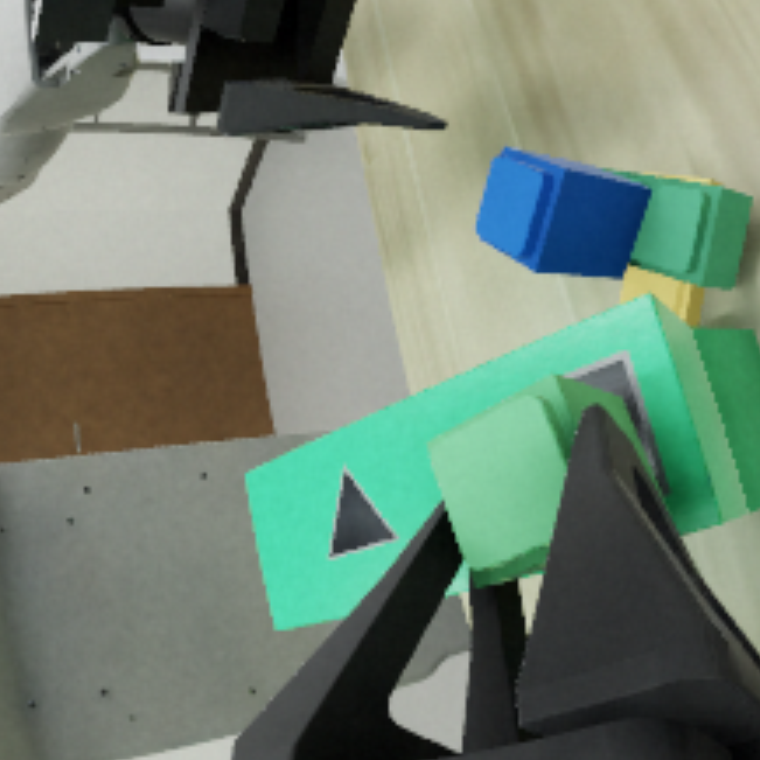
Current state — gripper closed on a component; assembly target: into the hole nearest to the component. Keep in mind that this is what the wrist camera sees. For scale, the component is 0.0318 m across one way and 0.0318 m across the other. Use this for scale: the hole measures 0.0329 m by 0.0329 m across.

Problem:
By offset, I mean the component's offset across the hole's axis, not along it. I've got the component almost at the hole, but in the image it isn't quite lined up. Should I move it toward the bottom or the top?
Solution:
top
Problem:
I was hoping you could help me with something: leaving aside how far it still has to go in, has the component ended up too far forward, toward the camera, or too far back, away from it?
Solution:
forward
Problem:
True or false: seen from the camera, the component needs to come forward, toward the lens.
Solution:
False
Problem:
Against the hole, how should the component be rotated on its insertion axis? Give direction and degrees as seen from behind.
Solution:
Clockwise 7°
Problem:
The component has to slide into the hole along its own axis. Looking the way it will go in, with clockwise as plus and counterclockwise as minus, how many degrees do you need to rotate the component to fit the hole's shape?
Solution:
+7°
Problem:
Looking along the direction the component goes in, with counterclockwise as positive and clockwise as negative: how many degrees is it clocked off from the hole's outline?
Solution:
7°
